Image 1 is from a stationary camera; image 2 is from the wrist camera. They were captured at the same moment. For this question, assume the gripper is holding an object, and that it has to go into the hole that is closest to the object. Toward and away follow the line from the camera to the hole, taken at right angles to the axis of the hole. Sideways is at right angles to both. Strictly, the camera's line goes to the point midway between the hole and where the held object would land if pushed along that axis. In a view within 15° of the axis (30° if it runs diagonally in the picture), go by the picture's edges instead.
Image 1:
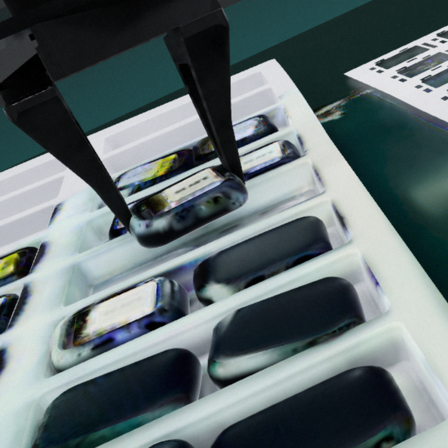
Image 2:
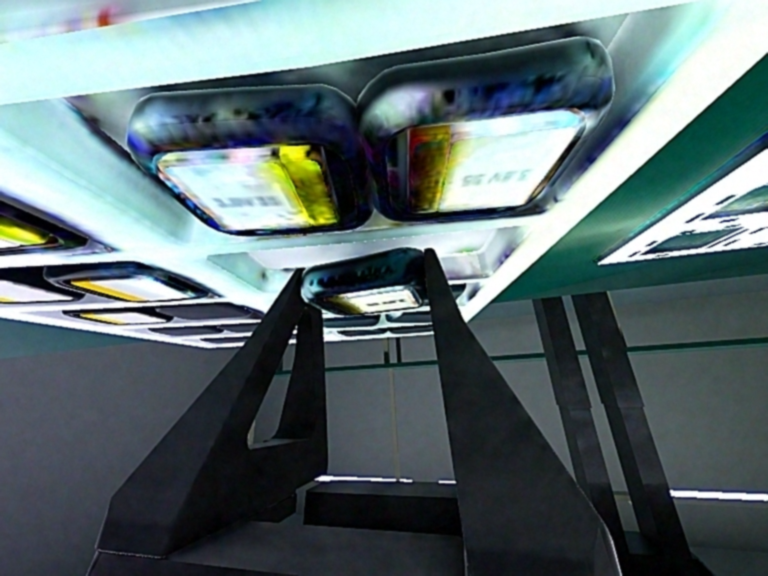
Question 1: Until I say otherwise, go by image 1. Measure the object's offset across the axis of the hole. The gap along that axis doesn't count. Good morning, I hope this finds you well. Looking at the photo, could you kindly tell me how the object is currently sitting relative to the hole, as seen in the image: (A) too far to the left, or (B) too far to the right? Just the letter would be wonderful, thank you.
B
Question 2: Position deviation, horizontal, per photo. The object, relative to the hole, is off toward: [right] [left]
Right
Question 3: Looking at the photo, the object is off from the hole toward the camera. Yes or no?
No
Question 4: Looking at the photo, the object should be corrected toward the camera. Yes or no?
Yes
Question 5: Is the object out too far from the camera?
Yes
